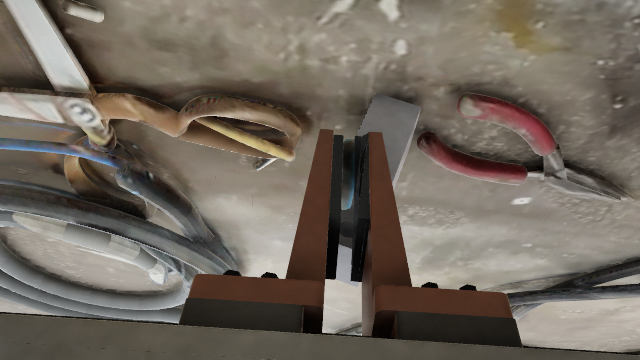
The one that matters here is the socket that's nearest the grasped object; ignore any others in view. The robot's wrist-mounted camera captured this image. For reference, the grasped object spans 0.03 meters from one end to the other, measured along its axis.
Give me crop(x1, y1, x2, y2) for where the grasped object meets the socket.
crop(280, 130, 410, 260)
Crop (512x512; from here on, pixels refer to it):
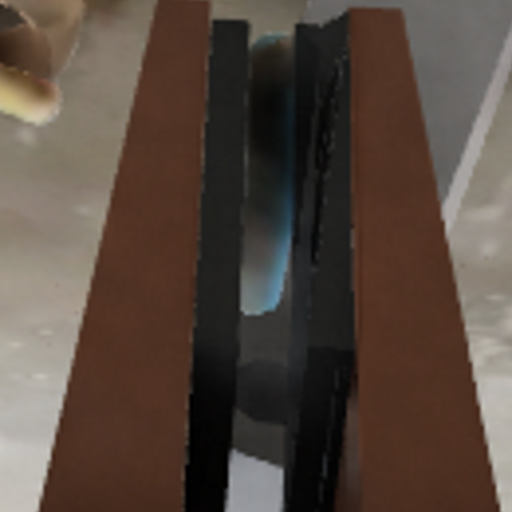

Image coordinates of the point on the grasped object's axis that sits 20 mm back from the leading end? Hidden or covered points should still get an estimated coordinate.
(269, 136)

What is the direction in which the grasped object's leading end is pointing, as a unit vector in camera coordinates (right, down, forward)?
[-0.03, 0.72, 0.69]

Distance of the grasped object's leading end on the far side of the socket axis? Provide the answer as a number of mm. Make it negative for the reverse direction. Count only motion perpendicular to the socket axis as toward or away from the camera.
5.4

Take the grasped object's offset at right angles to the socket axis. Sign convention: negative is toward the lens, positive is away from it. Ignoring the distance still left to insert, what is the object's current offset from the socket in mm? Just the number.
5.4

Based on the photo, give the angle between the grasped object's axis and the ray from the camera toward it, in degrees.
43

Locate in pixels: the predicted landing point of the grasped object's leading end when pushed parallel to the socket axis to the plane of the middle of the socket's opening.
(248, 335)

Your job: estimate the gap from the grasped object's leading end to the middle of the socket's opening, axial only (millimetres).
5.8

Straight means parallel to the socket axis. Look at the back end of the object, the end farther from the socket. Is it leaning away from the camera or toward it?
Away

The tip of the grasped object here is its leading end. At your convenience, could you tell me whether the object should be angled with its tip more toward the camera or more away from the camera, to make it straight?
Away

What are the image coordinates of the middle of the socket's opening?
(267, 391)

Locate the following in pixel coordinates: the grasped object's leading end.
(252, 303)

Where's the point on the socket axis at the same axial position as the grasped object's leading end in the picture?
(272, 360)

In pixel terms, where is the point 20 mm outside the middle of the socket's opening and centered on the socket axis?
(286, 275)
